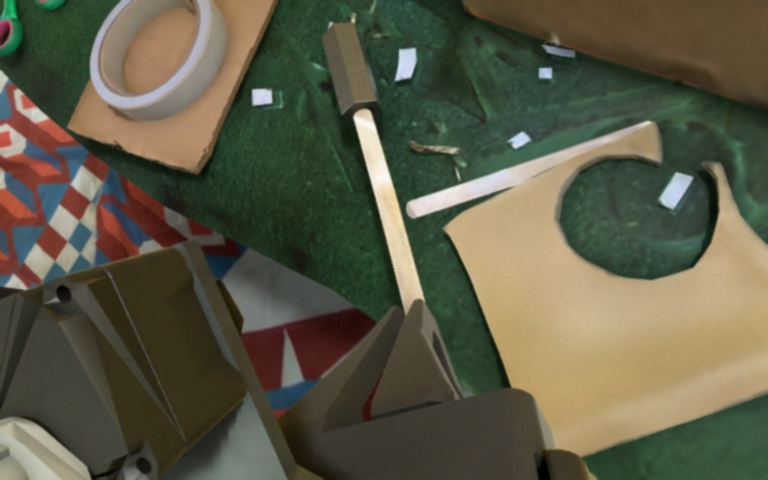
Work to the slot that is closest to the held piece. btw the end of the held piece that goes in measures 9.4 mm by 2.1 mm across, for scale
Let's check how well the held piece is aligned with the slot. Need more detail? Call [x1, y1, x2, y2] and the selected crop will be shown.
[300, 70, 410, 180]
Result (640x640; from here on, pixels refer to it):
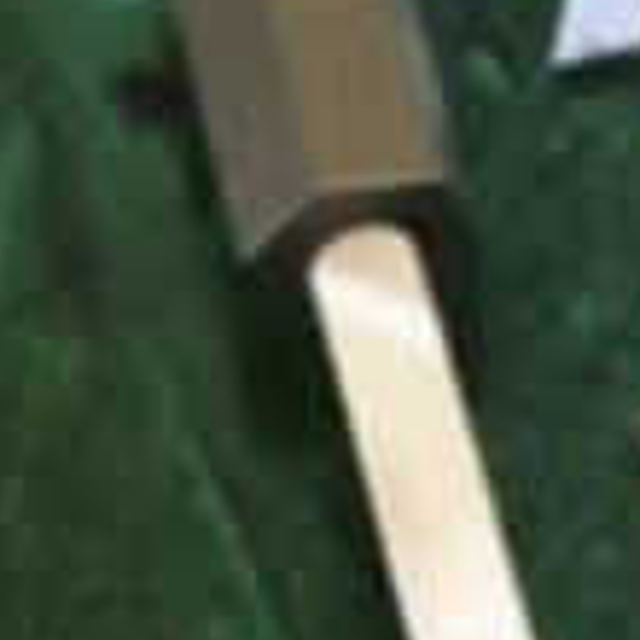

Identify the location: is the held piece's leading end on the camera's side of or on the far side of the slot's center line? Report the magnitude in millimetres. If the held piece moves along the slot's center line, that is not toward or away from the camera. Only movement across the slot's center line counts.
5.7 mm to the camera's side

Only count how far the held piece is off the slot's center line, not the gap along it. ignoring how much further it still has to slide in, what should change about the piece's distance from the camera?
make it farther

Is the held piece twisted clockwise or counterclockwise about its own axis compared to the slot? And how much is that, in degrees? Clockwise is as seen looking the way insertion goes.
8 degrees clockwise

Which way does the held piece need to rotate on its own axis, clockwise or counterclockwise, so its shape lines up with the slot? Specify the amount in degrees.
8 degrees counterclockwise
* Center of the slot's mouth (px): (364,252)
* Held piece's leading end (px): (356,238)
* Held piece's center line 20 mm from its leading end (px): (410,440)
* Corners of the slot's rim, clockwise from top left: (293,266), (418,213), (435,239), (312,290)
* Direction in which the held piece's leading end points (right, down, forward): [-0.24, -0.91, 0.33]
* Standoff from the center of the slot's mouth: 2.2 mm
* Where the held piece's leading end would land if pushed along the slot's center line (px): (350,216)
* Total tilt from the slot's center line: 1 degree
